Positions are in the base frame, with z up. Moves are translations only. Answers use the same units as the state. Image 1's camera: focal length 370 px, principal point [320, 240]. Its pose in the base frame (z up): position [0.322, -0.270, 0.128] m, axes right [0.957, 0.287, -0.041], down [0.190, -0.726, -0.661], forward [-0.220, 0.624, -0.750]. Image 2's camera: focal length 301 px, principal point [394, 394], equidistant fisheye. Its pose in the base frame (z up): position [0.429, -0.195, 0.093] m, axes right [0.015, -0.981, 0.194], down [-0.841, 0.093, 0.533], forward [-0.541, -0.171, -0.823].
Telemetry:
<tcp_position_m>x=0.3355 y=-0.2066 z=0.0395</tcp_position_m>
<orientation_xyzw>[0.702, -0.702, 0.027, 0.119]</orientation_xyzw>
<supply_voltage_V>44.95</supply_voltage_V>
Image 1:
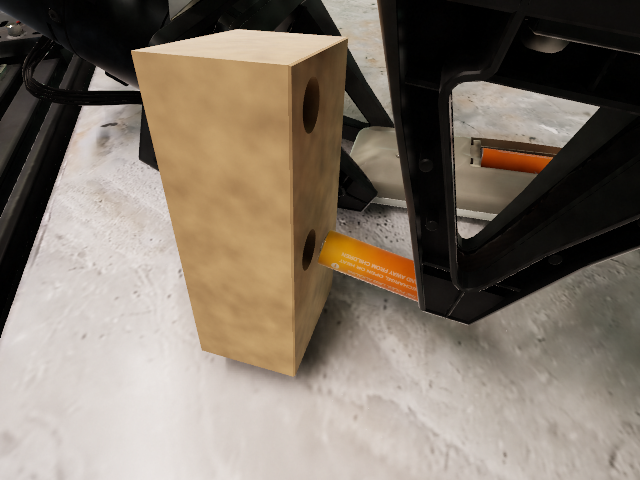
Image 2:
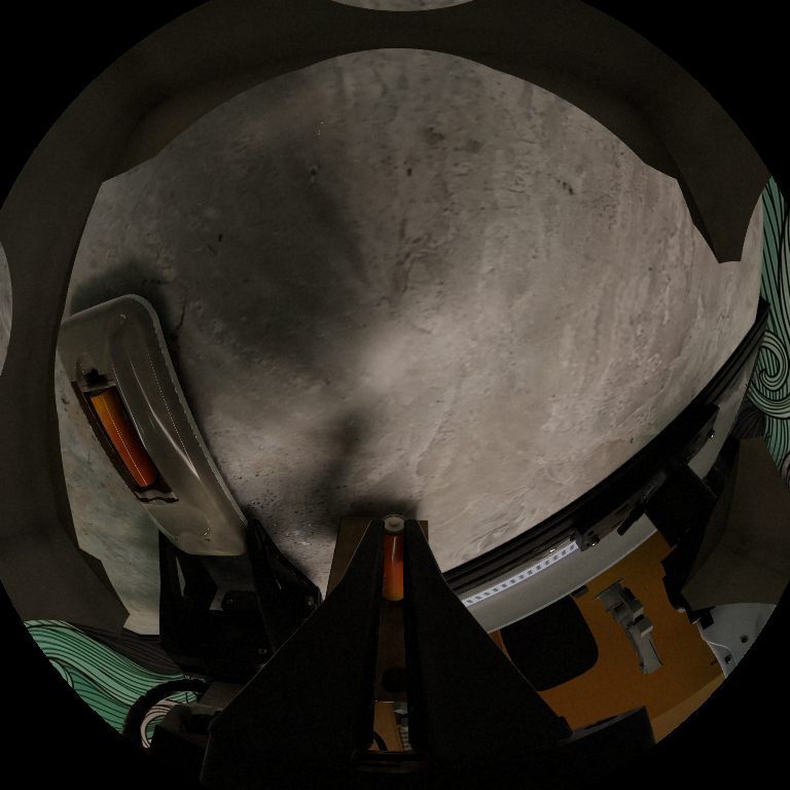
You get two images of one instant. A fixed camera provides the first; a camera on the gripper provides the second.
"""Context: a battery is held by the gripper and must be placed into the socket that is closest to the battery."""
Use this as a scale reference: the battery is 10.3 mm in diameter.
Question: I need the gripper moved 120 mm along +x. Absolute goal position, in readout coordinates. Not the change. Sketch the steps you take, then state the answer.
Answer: Now at x=0.3355 y=-0.2066 z=0.0395
Move by x=0.1200 y=0.0000 z=0.0000
x: 0.3355 + 0.1200 = 0.4555
y: -0.2066 + 0.0000 = -0.2066
z: 0.0395 + 0.0000 = 0.0395
Answer: x=0.4555 y=-0.2066 z=0.0395
